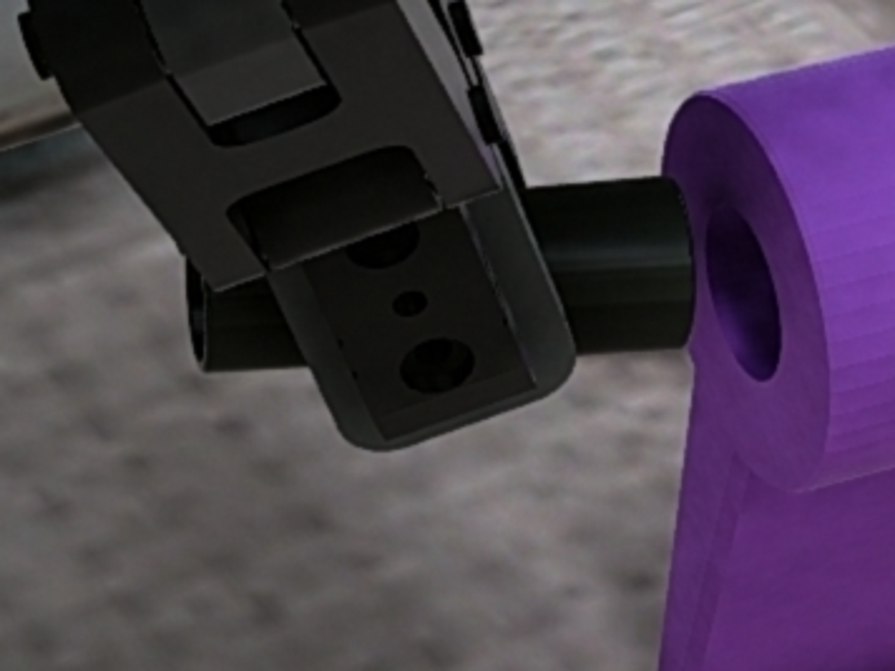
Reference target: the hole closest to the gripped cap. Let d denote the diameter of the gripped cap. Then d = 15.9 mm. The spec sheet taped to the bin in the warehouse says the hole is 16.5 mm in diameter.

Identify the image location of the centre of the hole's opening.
[742, 293]
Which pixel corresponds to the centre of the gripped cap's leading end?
[677, 262]
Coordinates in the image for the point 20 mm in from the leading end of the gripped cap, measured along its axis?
[459, 279]
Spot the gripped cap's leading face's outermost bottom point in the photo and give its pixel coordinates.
[684, 350]
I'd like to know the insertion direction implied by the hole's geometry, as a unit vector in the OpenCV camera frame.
[0.91, -0.23, 0.35]
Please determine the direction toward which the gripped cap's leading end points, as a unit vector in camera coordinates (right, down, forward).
[0.97, -0.08, 0.23]
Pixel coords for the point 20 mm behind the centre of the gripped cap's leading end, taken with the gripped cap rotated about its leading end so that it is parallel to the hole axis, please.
[471, 313]
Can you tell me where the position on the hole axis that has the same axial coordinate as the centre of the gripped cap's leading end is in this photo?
[686, 307]
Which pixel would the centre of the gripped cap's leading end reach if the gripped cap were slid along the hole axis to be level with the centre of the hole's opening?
[732, 248]
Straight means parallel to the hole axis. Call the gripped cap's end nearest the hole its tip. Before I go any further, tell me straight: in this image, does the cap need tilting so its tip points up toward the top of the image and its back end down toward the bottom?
Yes
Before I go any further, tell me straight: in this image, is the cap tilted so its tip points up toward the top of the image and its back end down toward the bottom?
No
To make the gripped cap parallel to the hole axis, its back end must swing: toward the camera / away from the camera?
Toward
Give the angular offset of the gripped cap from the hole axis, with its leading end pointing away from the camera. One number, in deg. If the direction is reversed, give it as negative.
-7.1
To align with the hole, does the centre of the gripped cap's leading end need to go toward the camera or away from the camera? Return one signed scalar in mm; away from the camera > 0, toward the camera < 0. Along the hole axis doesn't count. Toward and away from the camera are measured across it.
0.3
